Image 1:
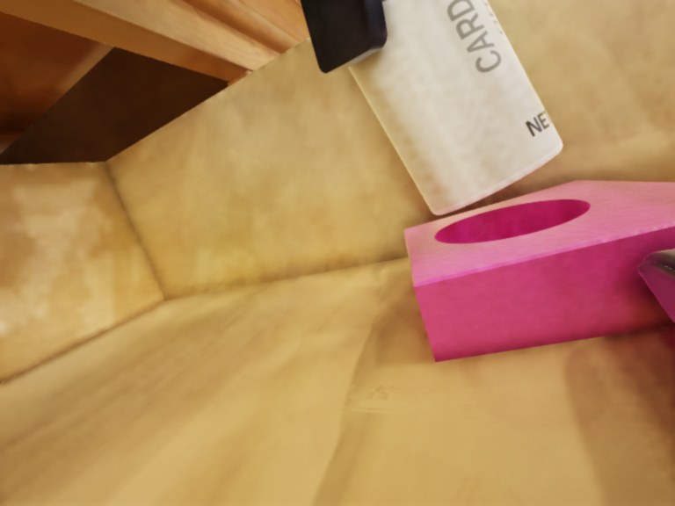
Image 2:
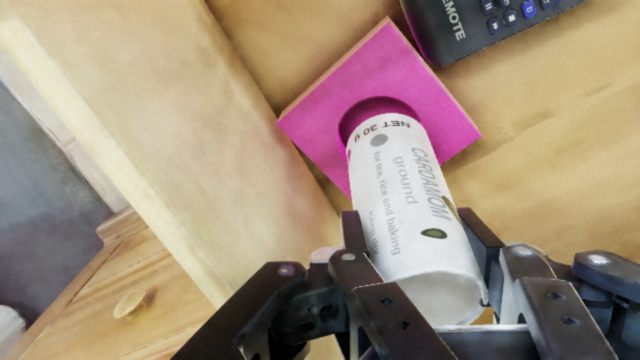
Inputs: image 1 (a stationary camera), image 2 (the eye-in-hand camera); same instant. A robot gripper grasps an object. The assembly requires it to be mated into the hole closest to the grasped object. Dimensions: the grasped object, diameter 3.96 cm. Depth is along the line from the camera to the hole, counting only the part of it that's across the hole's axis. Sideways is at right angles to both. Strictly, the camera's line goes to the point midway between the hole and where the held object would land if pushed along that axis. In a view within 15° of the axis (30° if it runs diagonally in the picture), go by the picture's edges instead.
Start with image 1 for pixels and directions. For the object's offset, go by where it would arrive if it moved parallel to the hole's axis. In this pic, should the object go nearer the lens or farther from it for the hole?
Farther
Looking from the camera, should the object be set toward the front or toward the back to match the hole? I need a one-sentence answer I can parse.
It should be set toward the back.
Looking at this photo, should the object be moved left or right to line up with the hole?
It should be moved right.
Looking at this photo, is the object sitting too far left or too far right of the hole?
It's sitting too far left.
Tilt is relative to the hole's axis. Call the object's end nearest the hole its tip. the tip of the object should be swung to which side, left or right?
left
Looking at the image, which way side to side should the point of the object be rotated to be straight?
Left
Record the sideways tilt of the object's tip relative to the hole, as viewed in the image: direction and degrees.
Right, 14°
